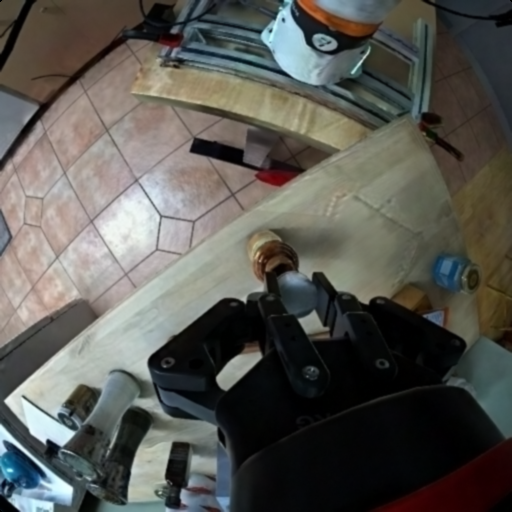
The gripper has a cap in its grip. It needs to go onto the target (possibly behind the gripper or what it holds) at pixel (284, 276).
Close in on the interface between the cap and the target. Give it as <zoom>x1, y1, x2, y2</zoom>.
<zoom>240, 220, 340, 320</zoom>
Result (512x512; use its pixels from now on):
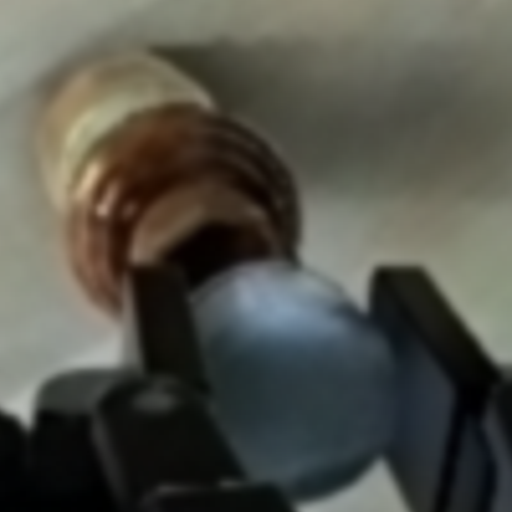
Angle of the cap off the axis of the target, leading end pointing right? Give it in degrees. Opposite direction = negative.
2
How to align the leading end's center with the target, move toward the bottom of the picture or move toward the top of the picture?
up
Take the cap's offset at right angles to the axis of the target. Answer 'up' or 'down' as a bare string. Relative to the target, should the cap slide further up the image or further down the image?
up
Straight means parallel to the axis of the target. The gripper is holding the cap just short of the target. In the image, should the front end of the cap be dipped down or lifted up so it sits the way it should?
up
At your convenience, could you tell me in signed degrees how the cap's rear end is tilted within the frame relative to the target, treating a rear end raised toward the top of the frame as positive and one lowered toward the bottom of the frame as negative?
+6°
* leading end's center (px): [267, 366]
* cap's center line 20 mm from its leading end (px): [296, 403]
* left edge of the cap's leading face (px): [160, 369]
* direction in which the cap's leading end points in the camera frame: [-0.04, -0.09, 1.00]
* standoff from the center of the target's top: 15.7 mm
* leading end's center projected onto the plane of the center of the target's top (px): [245, 332]
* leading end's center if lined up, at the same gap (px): [246, 319]
